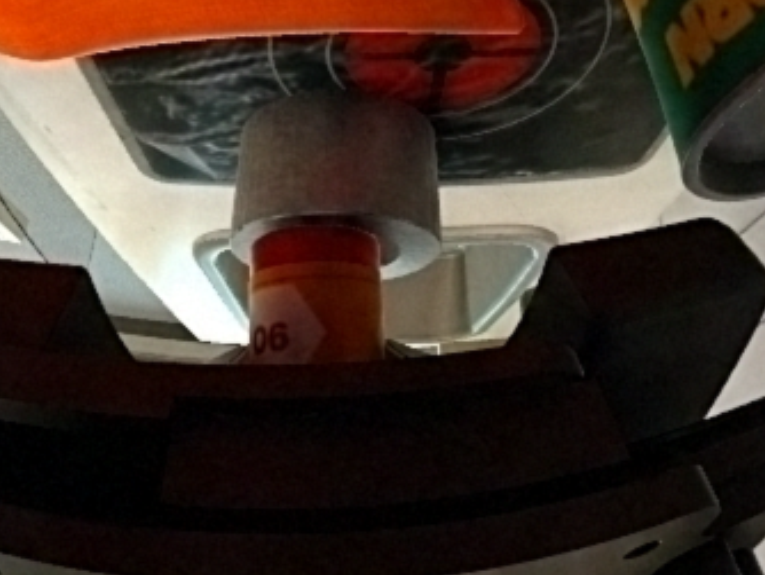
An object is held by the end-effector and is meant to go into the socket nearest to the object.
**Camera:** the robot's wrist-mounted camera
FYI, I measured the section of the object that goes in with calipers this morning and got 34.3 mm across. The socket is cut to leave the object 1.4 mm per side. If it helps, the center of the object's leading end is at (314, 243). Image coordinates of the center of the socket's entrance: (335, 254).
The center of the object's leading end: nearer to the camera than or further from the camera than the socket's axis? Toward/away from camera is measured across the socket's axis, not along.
Nearer

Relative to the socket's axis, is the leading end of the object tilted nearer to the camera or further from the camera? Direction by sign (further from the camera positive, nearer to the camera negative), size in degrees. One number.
-1

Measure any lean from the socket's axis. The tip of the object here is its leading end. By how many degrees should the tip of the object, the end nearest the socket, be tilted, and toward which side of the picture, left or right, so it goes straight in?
4° to the right

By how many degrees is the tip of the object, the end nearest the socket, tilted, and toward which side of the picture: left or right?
4° to the left
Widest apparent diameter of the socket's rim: 130 px
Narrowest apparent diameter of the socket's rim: 43 px
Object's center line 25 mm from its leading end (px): (316, 333)
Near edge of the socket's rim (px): (337, 230)
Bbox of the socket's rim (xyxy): [270, 230, 400, 273]
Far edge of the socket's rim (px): (333, 273)
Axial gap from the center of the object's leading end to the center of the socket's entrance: 1.5 mm
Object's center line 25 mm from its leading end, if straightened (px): (310, 333)
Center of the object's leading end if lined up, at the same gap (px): (335, 258)
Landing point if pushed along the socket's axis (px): (314, 238)
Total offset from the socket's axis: 13.7 mm
